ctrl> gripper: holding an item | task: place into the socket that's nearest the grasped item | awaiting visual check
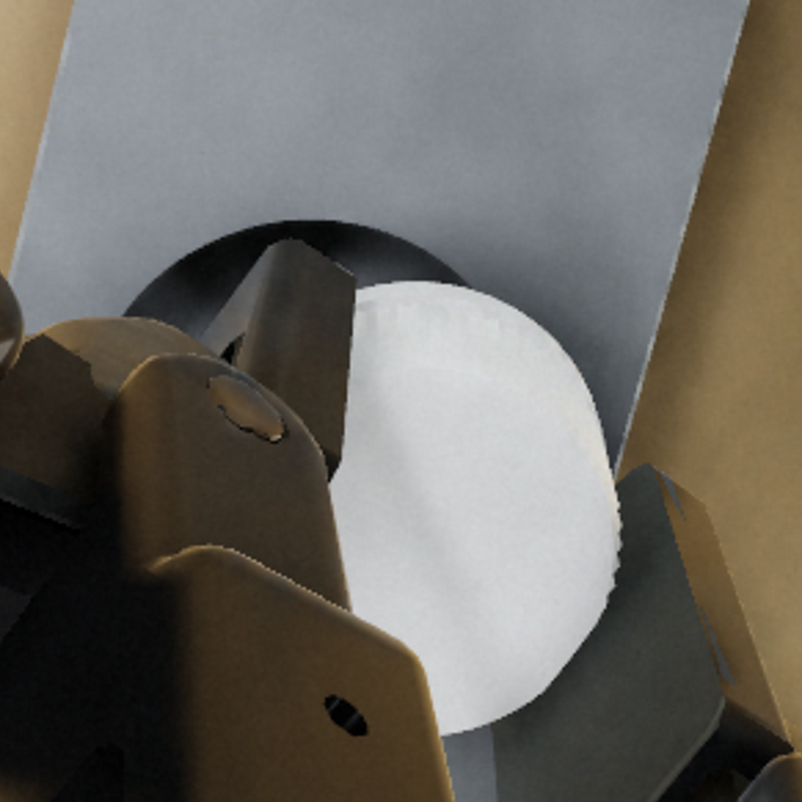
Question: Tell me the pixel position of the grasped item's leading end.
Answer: (413, 464)

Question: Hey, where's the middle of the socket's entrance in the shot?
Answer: (308, 436)

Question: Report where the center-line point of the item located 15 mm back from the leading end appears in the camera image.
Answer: (416, 545)

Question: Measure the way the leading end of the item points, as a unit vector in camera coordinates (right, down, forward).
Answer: [-0.06, -0.18, 0.98]

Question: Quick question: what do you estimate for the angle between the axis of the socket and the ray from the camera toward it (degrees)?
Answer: 20 degrees

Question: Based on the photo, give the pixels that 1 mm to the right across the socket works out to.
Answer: 12.2

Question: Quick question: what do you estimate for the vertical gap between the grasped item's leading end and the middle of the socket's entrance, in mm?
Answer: 1.8 mm

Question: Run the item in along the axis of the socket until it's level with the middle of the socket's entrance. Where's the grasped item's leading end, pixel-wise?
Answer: (411, 456)

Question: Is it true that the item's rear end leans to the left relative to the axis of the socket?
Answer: yes

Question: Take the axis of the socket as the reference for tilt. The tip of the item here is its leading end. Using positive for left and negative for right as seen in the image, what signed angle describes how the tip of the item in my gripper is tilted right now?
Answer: -3°

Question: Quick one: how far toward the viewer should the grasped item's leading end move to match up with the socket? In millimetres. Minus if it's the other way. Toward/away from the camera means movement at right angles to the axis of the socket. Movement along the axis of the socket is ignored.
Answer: 2.9

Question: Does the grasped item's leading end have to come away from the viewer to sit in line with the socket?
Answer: no

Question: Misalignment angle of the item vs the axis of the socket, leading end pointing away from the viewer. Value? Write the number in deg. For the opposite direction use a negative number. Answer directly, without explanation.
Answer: -2

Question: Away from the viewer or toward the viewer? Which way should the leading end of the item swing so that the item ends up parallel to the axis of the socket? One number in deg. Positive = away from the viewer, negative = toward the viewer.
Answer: 2
